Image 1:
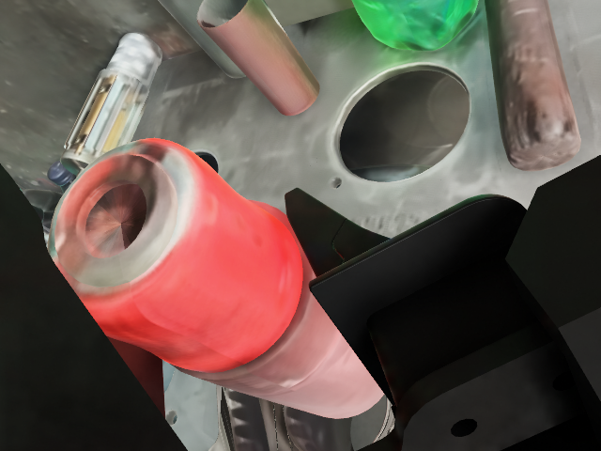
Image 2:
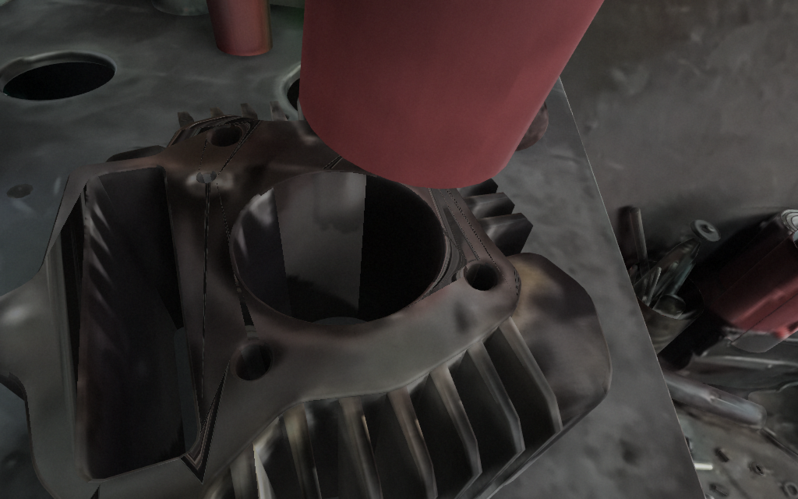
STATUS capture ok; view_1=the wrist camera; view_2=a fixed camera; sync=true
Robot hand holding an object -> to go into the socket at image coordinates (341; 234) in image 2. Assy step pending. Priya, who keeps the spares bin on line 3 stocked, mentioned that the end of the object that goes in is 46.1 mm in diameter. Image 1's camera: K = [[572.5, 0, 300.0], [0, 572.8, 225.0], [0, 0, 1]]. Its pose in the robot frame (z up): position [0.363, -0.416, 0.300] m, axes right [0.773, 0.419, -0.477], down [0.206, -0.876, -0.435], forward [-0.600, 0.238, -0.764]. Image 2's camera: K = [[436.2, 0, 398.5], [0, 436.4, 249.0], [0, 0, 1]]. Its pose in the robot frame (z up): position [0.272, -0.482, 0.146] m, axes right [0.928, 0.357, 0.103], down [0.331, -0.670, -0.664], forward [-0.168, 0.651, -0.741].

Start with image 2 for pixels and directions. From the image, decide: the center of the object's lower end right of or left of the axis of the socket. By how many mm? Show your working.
Leading end at x=411, y=108, socket at x=341, y=234
Gap along the axis ≈ 26.0 mm
Pushed straight in, it lands at x=398, y=201
Its miss has a component of 54.6 px right
Scale that way ≈ 4.13 px/mm
Offset = 54.6 / 4.13 = 13.2 mm
Answer: right, 13.2 mm
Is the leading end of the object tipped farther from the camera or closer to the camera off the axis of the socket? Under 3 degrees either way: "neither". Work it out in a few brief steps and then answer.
Leading end at x=411, y=108
10 mm back along its center line: x=425, y=65
If it were straight, that would be at x=417, y=62
The difference has a component of 1.6 px closer to the camera
At about 2.39 px/mm, that's 1.6 / 2.39 = 0.7 mm
Its tail end leans asin(0.7 / 10) = 4° that way, so its leading end points farther from the camera
Answer: farther
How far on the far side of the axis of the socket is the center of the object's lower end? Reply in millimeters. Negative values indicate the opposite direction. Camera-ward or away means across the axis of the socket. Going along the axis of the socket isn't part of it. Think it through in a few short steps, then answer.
Image 2: leading end at x=411, y=108, socket at x=341, y=234
Image 1: leading end at x=338, y=357, socket at x=333, y=403
Let g be the gap along the axis, d the offset away from image 2's camera, and s the offset to the right in image 2
s ≈ 13.2 mm
In image 2 it looks 26.5 mm out along the axis: 0.69 g + 0.72 d - 0.07 s = 26.5
In image 1 it looks -16.8 mm across the axis (down is positive): -0.94 d - 0.33 s = -16.8
Solving: g = 25.9 mm, d = 13.2 mm
Answer: +13.2
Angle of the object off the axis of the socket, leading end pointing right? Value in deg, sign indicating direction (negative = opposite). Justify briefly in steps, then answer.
Leading end at x=411, y=108
10 mm back along its center line: x=425, y=65
If it were straight, that would be at x=417, y=62
The difference has a component of 7.4 px right
At about 5.18 px/mm, that's 7.4 / 5.18 = 1.4 mm
Its tail end leans asin(1.4 / 10) = 8° that way, so its leading end points left
Answer: -8
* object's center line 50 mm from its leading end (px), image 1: x=291, y=327
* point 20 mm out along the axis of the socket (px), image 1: x=311, y=393
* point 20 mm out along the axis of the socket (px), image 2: x=341, y=164
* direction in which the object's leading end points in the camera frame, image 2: [-0.24, 0.60, 0.77]
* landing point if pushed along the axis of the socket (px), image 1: x=364, y=372
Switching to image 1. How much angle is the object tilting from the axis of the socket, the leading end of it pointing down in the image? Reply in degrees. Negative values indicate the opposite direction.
0
